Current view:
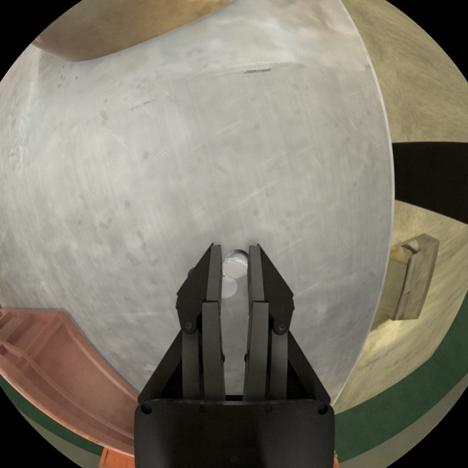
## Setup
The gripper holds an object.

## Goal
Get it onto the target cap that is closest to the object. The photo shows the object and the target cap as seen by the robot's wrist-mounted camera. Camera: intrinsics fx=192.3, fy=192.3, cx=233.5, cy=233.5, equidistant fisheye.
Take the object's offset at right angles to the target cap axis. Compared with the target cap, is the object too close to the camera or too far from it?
Too far

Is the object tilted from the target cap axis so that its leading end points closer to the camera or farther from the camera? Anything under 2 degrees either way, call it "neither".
Closer

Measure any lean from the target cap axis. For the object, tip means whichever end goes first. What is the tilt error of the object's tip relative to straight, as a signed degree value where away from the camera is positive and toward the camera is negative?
-12°

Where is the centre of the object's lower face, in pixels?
(234, 267)

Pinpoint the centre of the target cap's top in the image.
(237, 262)

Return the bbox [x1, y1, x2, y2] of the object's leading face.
[221, 257, 248, 277]

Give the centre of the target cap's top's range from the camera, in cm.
14.1 cm

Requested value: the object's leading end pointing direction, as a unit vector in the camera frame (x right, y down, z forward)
[-0.04, -0.51, 0.86]

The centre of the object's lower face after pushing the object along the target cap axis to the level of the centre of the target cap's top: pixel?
(234, 265)
